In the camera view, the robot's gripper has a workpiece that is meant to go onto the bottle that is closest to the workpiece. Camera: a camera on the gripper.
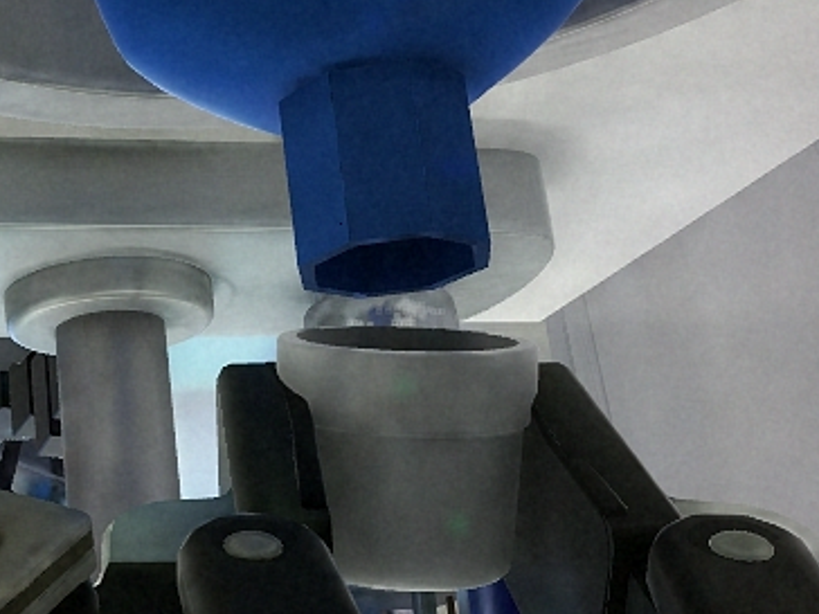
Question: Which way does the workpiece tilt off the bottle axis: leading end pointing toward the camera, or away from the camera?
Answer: Toward

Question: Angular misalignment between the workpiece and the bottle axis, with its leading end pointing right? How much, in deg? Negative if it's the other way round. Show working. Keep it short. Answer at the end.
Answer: Leading end at (405, 338)
20 mm back along its center line: (400, 536)
If it were straight, that would be at (435, 538)
The difference has a component of 34.6 px left
At about 10.46 px/mm, that's 34.6 / 10.46 = 3.3 mm
Its back end leans asin(3.3 / 20) = 9° that way, so its leading end points right
So: 9
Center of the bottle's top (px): (394, 267)
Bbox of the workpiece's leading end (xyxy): [276, 324, 538, 354]
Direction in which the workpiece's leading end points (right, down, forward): [0.01, -1.00, -0.06]
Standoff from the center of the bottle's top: 7.5 mm
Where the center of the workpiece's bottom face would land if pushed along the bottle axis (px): (395, 267)
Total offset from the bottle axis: 0.1 mm
